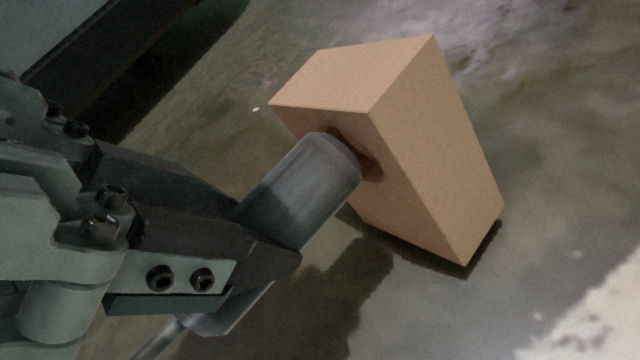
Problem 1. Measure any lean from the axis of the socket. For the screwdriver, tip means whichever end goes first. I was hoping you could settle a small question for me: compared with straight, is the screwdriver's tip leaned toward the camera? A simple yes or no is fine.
Yes
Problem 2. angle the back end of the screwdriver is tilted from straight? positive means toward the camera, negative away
-5°
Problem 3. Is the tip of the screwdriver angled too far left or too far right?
Too far right
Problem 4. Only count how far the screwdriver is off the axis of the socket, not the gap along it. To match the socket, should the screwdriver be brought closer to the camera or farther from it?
Farther
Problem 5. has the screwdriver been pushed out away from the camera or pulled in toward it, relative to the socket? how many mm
pulled in toward the camera, 3.6 mm
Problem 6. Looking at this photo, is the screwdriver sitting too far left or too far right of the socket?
It's sitting too far left.
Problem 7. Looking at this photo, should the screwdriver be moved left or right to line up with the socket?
It should be moved right.
